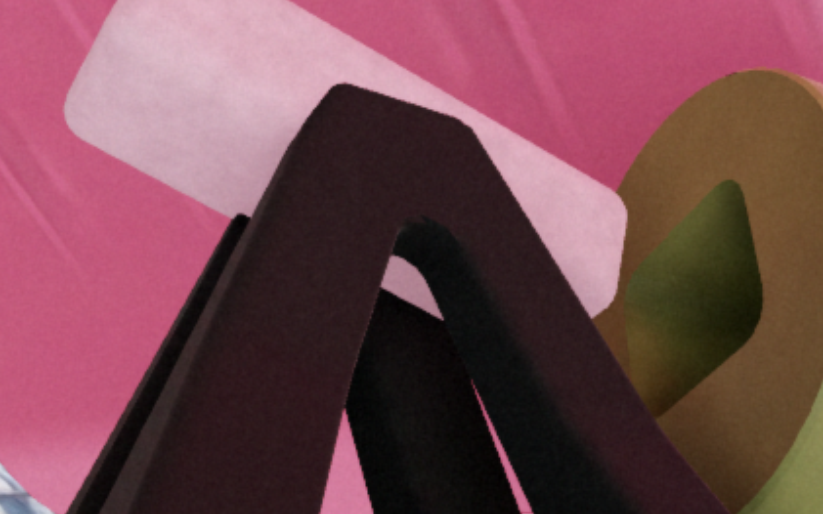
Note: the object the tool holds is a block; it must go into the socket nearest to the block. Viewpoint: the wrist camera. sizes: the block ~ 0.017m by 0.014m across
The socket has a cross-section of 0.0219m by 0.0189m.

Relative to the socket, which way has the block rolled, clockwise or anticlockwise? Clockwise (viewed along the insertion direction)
Clockwise
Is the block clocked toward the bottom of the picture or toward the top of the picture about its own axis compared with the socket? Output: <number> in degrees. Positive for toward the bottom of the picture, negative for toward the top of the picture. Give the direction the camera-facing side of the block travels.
4.0
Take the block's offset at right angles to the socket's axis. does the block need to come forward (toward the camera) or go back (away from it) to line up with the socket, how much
back, 1 mm
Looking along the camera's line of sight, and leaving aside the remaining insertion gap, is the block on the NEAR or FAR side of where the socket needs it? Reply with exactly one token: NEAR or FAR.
NEAR
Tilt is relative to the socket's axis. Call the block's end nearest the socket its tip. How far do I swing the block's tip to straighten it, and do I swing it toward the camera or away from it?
3.0°, away from the camera
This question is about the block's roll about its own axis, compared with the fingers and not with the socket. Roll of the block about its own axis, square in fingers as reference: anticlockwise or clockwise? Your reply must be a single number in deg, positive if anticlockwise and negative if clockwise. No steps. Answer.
-1.5
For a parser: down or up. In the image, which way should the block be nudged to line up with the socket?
up
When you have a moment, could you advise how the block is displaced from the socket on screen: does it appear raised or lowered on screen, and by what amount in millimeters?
Lowered, 2 mm
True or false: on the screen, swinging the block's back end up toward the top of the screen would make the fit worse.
True
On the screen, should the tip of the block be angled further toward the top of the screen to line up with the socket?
Yes
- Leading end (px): (581, 291)
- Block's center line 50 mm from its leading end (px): (104, 25)
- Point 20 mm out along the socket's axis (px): (508, 249)
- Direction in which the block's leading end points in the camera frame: [0.84, 0.47, 0.25]
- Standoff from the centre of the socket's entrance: 12 mm
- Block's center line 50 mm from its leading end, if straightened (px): (56, 141)
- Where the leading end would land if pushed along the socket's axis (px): (688, 321)
